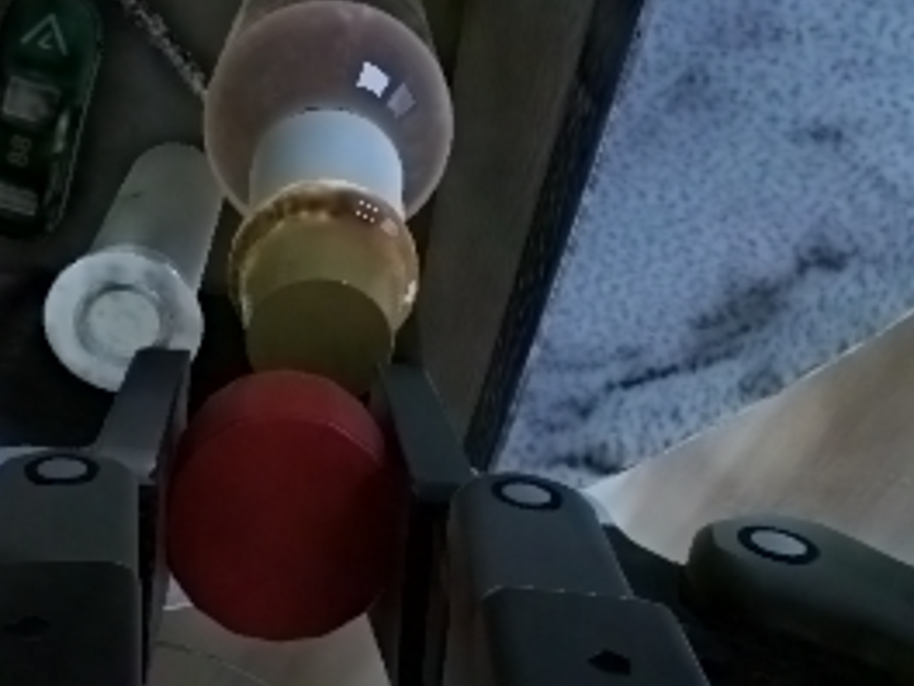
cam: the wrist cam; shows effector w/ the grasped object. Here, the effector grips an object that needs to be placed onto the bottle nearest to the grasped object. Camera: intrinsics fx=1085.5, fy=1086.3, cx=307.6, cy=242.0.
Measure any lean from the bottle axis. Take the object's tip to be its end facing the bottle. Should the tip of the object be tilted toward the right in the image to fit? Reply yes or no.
yes
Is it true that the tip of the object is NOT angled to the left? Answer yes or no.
no
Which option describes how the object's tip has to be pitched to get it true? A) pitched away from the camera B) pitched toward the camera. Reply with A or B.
B
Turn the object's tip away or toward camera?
toward
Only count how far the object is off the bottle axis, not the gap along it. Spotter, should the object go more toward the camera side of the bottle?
Yes
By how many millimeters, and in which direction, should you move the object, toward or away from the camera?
6.7 mm toward the camera
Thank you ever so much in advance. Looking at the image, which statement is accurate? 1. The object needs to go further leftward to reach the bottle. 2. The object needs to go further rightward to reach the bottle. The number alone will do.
2
